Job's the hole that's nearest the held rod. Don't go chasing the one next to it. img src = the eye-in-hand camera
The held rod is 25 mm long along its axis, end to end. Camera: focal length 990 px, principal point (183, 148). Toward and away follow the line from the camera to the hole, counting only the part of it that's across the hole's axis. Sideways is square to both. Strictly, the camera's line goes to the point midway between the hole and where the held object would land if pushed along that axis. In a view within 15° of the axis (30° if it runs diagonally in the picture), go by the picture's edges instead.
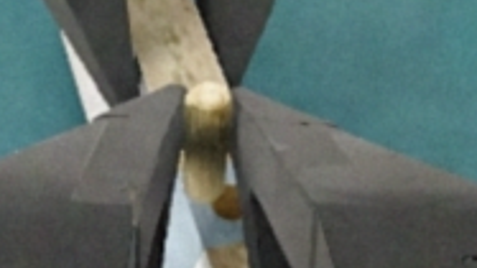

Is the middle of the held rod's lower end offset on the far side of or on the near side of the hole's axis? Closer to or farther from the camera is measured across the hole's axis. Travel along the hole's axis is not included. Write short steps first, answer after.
Lower end at (203, 189), hole at (230, 202)
Gap along the axis ≈ 6.8 mm
Pushed straight in, it lands at (196, 207)
Its miss has a component of 17.1 px to the near side
Scale that way ≈ 4.51 px/mm
Offset = 17.1 / 4.51 = 3.8 mm
So: Near side

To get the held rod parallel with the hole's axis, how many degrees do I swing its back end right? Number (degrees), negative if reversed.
10

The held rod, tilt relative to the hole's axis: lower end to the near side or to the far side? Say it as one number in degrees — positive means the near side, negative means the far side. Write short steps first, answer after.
If it were straight, the held rod would be seen about 32° from end-on
It's seen about 38° from end-on
Its back end leans 38 - 32 = 6° to the far side, so its lower end points to the near side
So: 6

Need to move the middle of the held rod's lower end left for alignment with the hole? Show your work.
Lower end at (203, 189), hole at (230, 202)
Gap along the axis ≈ 6.8 mm
Pushed straight in, it lands at (196, 207)
Its miss has a component of 29.3 px left
Scale that way ≈ 5.26 px/mm
Offset = 29.3 / 5.26 = 5.6 mm
So: No

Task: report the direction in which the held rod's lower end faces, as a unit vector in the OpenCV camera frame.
[-0.03, 0.65, 0.76]

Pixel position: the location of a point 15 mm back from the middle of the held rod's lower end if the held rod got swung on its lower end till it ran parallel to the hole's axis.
(219, 146)
